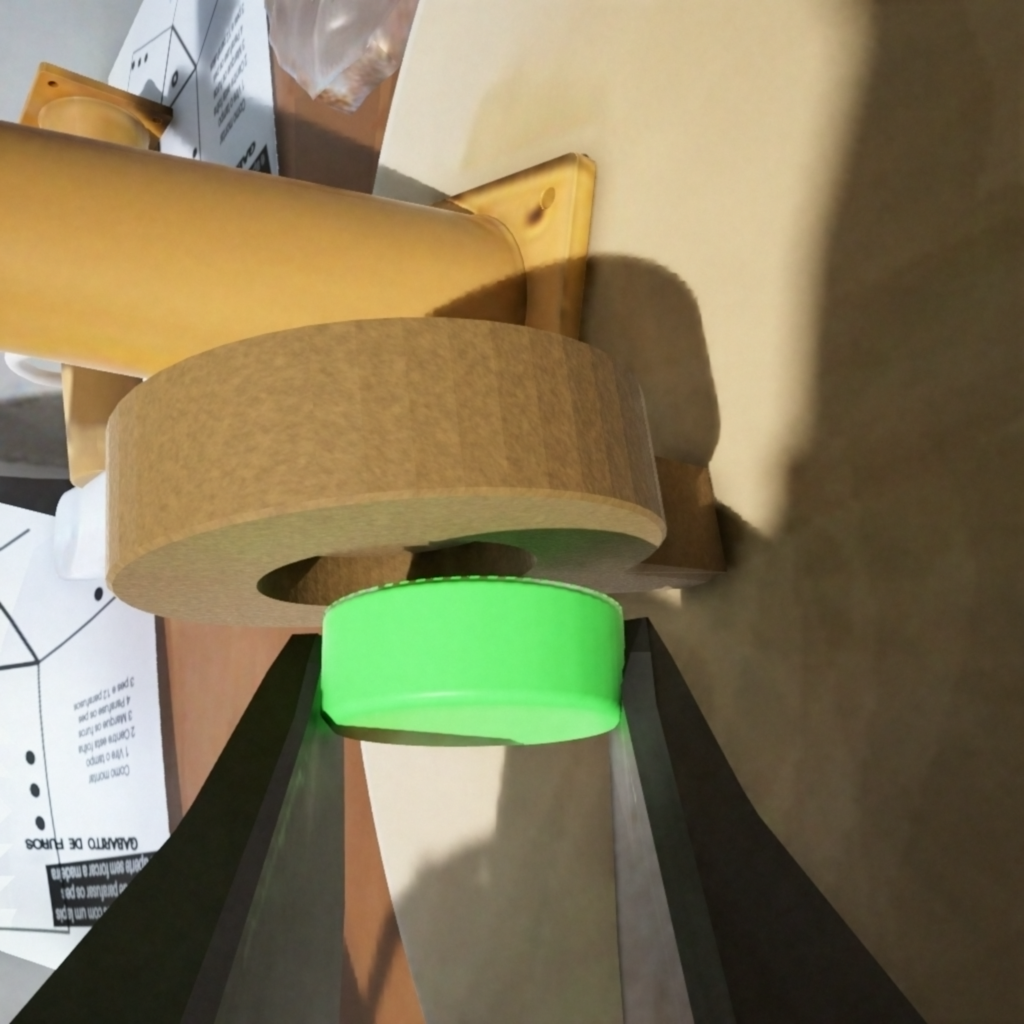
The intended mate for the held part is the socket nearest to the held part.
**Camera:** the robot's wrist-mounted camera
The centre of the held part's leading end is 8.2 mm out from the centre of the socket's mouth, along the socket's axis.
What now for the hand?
Swing the held part's back end 5.8° to the right and 5.5° further from the camera, pivoting on its leading end. Move the held part 8 mm to the left and 11 mm further from the camera. Then slide it straight in.
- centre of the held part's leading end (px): (474, 620)
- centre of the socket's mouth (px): (399, 577)
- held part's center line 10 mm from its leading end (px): (475, 711)
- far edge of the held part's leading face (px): (471, 653)
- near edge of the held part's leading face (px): (478, 576)
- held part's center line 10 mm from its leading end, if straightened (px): (484, 711)
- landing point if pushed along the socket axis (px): (466, 550)
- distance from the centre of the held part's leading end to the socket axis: 13 mm
